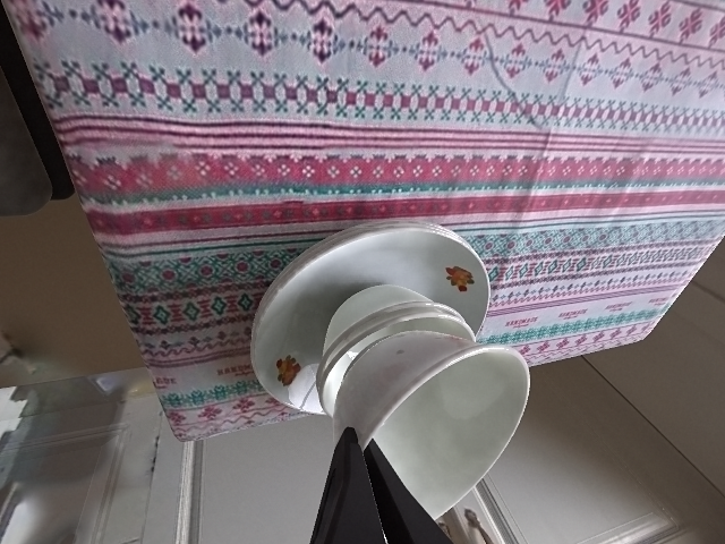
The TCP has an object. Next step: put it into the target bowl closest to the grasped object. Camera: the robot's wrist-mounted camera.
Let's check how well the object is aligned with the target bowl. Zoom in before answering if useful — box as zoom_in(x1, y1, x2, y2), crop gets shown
zoom_in(220, 154, 610, 544)
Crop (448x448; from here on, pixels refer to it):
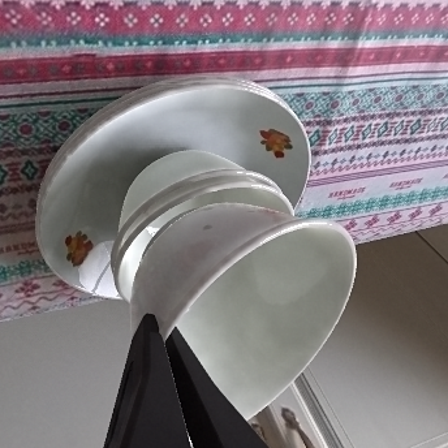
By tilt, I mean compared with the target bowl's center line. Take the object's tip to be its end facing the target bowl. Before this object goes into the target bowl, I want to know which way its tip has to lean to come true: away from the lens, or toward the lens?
Toward the lens
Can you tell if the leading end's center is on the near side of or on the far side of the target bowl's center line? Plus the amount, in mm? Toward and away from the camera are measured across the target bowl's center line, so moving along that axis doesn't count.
27.9 mm to the near side
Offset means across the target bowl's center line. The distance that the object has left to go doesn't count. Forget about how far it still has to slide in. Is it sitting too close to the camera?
Yes
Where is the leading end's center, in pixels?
(187, 254)
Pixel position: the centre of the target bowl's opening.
(209, 256)
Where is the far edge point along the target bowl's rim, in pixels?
(226, 297)
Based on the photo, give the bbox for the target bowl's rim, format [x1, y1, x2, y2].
[120, 188, 290, 311]
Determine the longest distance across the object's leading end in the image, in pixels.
110
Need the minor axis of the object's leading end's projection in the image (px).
68
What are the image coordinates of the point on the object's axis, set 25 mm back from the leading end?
(217, 288)
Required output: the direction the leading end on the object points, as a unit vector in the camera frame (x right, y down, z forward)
[-0.49, -0.39, 0.78]
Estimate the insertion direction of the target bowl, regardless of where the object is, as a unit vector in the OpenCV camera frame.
[-0.29, -0.57, 0.77]
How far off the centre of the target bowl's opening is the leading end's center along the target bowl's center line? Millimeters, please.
11.3 mm
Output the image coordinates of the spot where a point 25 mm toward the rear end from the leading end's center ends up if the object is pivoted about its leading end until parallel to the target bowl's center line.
(206, 298)
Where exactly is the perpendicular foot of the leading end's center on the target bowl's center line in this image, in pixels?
(217, 273)
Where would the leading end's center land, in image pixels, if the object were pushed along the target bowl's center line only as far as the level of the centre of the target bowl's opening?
(179, 236)
